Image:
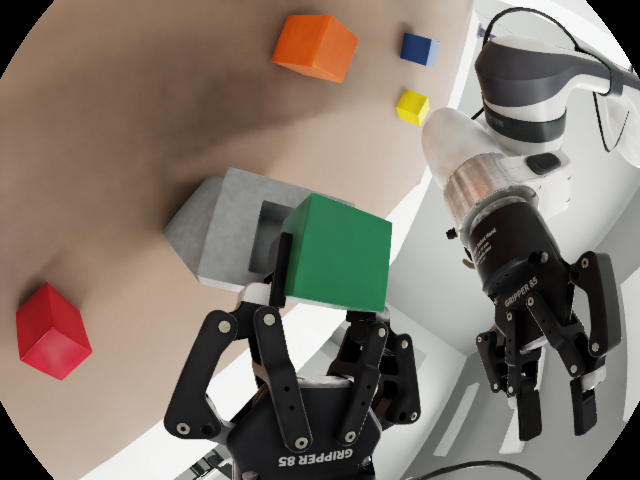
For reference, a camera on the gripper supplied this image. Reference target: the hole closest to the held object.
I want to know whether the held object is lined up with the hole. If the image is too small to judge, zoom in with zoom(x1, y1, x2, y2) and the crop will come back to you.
zoom(190, 130, 430, 370)
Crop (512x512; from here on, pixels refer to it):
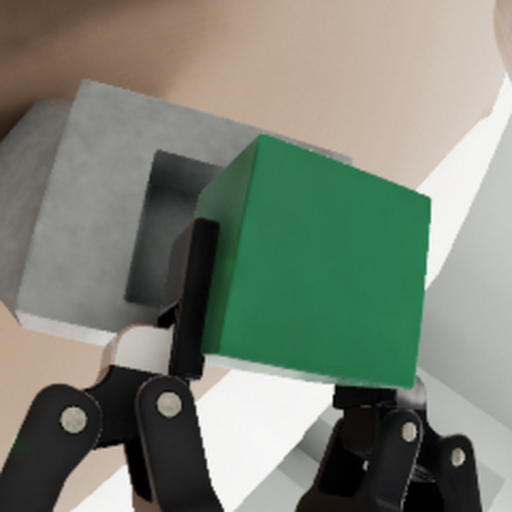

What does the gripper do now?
Tilt the held object's back end 6 deg up in the image, pivoting on its leading end. Shift the held object 11 mm left and 16 mm up in the image. Then slide it straight in.

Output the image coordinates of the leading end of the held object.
[258, 290]

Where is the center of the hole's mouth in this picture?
[218, 239]

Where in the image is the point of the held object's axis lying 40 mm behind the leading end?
[324, 270]

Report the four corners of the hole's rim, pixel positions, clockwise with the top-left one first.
[155, 148], [298, 188], [285, 333], [123, 301]

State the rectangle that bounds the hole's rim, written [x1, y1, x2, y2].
[123, 148, 298, 333]

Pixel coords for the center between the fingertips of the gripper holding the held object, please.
[290, 245]

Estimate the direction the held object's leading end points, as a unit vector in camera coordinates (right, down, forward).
[-0.41, 0.21, 0.89]

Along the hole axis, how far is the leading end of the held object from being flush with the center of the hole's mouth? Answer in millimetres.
6 mm

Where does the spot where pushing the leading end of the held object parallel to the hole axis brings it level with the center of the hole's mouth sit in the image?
[252, 294]

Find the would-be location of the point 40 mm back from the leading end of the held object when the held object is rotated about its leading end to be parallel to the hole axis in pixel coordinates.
[319, 252]
